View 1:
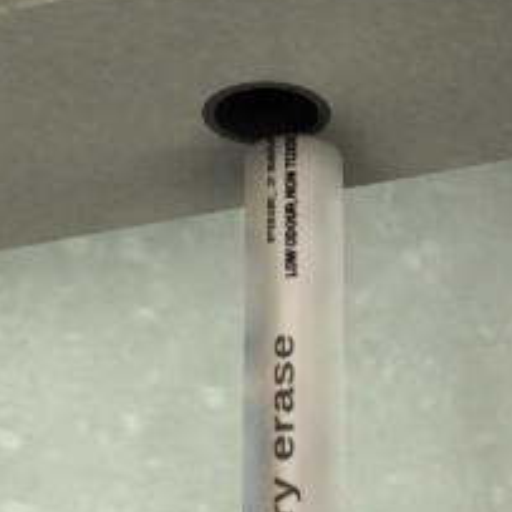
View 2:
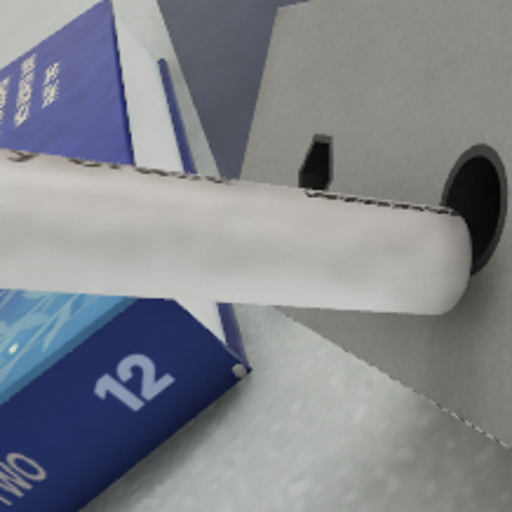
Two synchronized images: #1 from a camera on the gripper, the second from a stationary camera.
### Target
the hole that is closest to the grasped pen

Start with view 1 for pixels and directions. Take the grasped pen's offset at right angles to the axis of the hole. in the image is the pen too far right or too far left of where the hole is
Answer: too far right
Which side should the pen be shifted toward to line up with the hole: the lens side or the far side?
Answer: the lens side
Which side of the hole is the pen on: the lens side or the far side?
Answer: the far side
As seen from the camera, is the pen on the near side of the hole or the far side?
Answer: far
